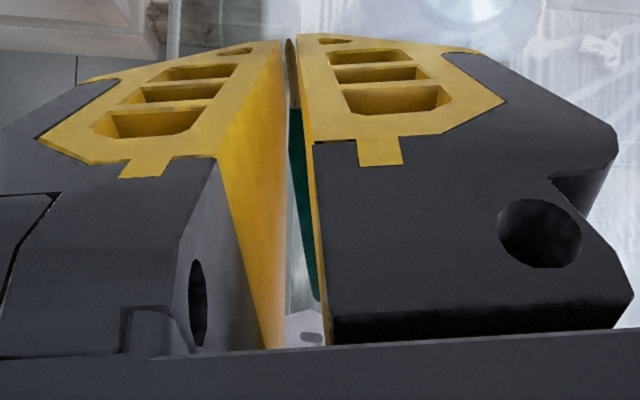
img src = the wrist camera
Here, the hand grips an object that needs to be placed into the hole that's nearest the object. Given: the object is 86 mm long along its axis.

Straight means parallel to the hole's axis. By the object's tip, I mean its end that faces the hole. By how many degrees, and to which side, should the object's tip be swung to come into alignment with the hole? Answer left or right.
11 degrees, left
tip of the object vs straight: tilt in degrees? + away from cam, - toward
+21°
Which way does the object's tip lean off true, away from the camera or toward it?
Away
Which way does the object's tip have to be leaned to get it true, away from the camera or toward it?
Toward
